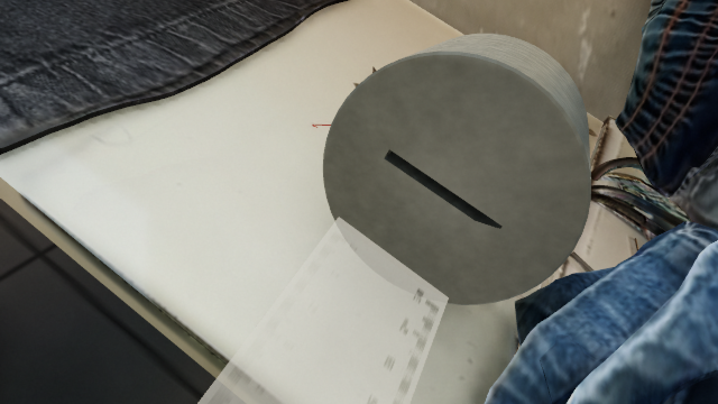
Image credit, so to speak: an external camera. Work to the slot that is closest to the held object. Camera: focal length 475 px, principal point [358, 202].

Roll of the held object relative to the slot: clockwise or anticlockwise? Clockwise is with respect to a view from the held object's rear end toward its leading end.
Clockwise
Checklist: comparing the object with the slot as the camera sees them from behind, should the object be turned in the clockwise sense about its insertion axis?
No
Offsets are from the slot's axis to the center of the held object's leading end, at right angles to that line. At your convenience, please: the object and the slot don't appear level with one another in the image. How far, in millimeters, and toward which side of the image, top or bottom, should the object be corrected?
Toward the top, 13.3 mm
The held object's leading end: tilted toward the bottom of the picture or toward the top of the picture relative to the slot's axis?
Up
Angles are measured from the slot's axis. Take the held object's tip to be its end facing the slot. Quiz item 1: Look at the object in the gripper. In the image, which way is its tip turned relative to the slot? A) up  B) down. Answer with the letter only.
A
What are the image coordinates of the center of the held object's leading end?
[391, 259]
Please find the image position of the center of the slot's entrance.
[441, 191]
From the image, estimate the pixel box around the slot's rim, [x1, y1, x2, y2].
[385, 151, 502, 226]
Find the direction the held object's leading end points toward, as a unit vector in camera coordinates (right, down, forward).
[0.39, -0.54, 0.74]
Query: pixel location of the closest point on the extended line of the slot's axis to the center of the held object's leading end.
[425, 216]
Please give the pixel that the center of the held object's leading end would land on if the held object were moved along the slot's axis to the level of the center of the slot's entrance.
[410, 232]
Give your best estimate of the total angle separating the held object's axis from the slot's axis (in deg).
10.5°
